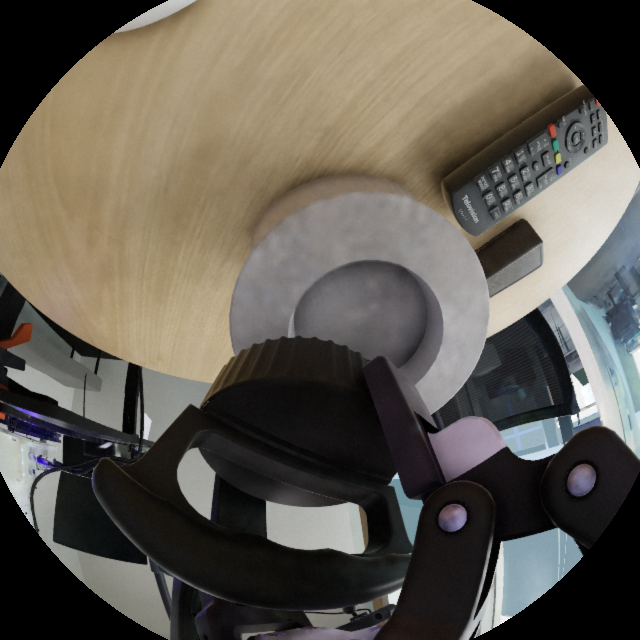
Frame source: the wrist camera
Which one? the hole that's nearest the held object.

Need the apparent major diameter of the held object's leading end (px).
181

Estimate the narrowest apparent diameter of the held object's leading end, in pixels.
132

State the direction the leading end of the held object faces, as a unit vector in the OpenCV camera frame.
[0.02, -0.37, 0.93]

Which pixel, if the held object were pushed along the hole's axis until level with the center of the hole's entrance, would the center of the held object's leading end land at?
[307, 378]

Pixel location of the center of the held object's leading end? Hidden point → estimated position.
[302, 417]

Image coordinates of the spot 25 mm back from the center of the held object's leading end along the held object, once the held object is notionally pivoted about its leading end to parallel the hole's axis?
[295, 473]

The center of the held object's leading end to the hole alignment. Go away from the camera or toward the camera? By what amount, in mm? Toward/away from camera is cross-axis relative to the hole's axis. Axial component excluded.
16.3 mm toward

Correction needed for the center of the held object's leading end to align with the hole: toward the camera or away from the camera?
toward

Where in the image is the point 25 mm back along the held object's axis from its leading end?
[296, 473]

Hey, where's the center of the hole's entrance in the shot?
[369, 342]

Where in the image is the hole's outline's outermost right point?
[443, 334]

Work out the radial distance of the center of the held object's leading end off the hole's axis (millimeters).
32.8
